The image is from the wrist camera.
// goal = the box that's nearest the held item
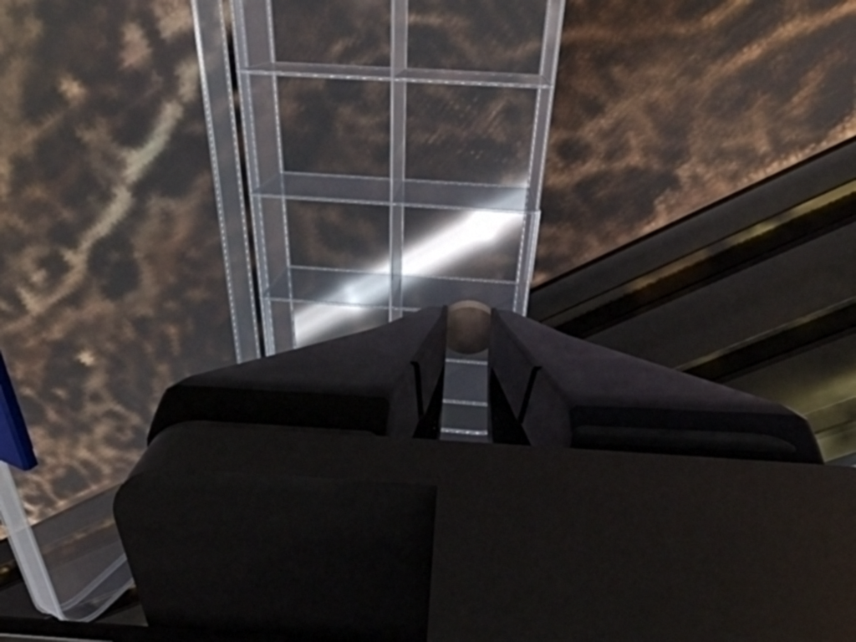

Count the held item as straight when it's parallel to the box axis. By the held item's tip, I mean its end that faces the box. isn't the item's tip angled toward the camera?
yes
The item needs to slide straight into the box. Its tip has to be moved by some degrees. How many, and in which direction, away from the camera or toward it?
7 degrees, away from the camera.
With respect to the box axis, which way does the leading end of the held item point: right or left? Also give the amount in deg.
Left, 3°
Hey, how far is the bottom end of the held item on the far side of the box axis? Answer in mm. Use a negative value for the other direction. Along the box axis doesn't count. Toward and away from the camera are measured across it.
8.5
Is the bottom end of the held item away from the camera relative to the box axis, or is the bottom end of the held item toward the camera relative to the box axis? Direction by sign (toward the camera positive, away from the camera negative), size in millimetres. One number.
-8.5
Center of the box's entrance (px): [459, 262]
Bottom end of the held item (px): [468, 321]
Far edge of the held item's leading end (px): [465, 344]
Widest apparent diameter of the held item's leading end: 57 px
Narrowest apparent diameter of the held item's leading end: 46 px
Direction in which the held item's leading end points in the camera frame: [0.04, -0.57, 0.82]
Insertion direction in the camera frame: [0.09, -0.46, 0.88]
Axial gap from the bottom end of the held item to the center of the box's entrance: 11.2 mm
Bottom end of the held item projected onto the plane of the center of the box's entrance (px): [469, 298]
